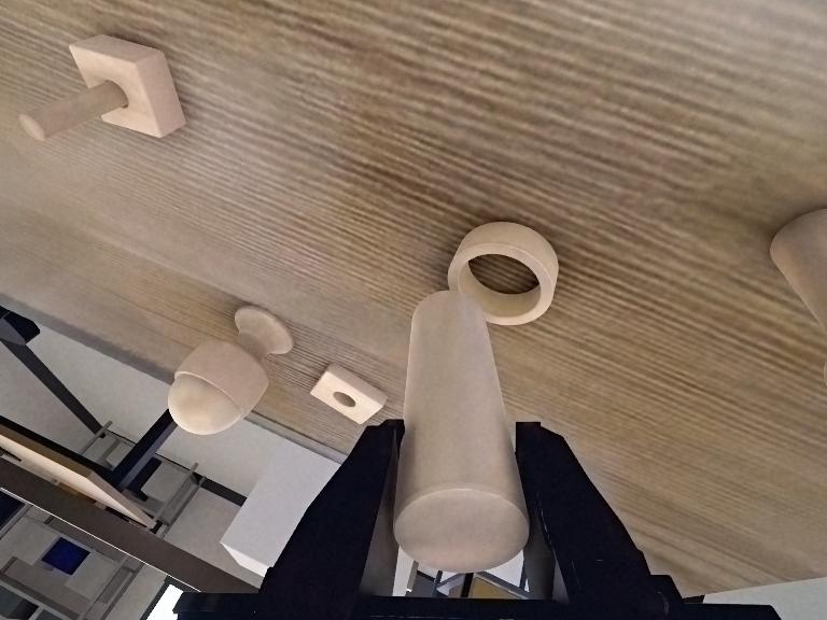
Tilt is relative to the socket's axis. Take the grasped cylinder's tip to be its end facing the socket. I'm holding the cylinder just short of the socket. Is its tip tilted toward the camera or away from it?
Away from the camera.
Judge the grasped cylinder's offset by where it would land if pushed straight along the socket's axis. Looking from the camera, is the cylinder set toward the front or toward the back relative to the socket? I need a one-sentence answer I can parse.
It is set toward the back.
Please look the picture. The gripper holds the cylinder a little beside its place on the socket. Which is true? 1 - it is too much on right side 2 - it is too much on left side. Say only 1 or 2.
2
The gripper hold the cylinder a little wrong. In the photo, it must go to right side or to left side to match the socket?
Right side
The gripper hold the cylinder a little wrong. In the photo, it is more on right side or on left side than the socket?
Left side
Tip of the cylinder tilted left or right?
Left
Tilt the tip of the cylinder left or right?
Right
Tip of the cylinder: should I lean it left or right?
Right.
